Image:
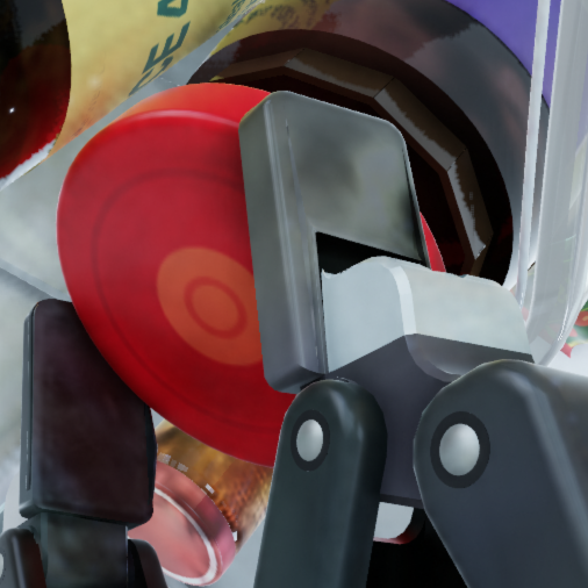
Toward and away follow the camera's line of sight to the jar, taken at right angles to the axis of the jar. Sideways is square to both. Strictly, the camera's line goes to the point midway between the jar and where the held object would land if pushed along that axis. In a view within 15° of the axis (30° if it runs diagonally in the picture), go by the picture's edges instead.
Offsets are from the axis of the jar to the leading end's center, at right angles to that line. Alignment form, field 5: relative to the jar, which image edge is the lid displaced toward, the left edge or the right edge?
Left edge
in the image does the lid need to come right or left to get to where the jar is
right
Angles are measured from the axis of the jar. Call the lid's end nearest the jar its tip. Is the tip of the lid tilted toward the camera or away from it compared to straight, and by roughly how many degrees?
Away from the camera, 4°
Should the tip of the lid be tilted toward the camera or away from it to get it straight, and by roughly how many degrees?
Toward the camera, 4°
